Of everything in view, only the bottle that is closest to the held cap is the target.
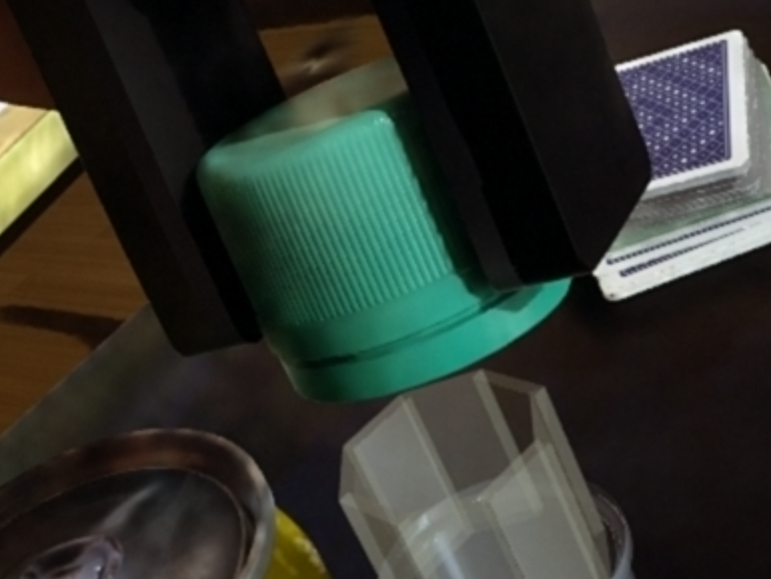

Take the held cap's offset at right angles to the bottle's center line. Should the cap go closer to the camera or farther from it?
Farther
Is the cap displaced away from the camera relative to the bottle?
No
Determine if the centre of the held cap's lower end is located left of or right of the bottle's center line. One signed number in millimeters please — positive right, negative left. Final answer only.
3
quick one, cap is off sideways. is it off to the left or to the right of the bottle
to the right
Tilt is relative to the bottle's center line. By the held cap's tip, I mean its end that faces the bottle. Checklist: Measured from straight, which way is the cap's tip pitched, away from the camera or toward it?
The tip is pitched 12.6° toward the camera.
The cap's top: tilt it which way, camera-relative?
Toward the camera.
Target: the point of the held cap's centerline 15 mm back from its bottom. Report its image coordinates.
[360, 168]
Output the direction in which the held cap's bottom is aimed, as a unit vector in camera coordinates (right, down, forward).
[0.42, 0.87, 0.26]
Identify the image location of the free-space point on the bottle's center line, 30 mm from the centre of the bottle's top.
[307, 161]
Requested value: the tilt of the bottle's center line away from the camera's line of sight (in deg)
55.3
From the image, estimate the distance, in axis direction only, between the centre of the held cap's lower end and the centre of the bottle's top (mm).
12
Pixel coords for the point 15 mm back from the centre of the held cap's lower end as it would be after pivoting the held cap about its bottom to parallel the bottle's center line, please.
[362, 181]
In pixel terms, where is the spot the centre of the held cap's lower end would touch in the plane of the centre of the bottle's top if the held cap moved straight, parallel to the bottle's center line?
[478, 433]
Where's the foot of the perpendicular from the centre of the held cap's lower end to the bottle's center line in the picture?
[392, 339]
